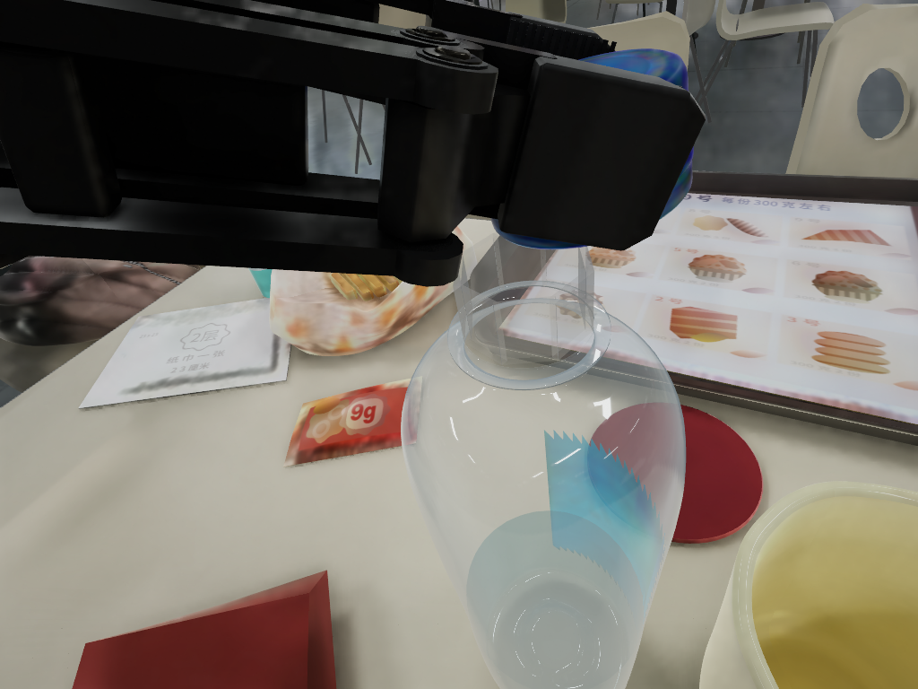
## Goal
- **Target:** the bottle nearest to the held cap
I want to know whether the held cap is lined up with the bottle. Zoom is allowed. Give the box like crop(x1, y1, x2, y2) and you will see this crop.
crop(310, 0, 800, 490)
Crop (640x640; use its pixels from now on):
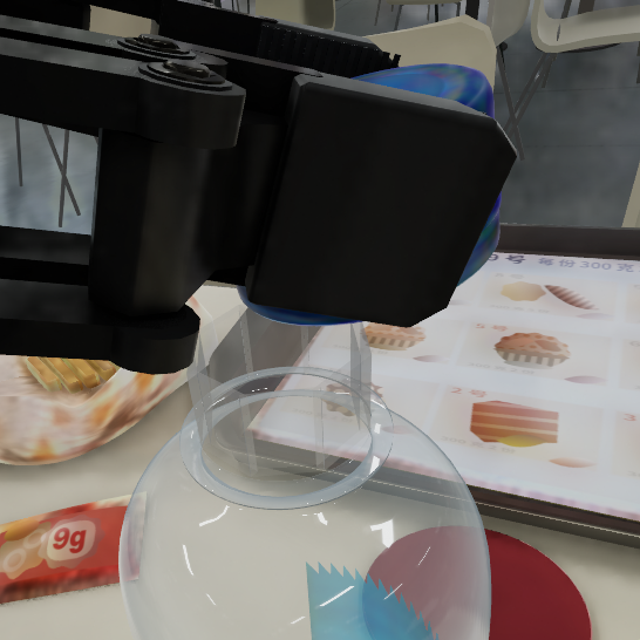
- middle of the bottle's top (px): (275, 344)
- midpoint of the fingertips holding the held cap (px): (419, 162)
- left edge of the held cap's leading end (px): (238, 287)
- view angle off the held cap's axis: 64.7°
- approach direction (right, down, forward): [0.16, 0.74, 0.65]
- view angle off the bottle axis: 57.4°
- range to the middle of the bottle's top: 9.0 cm
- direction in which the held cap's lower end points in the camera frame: [0.31, 0.74, 0.60]
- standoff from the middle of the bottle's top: 11 mm
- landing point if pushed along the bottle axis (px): (359, 333)
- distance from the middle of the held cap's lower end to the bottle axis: 11 mm
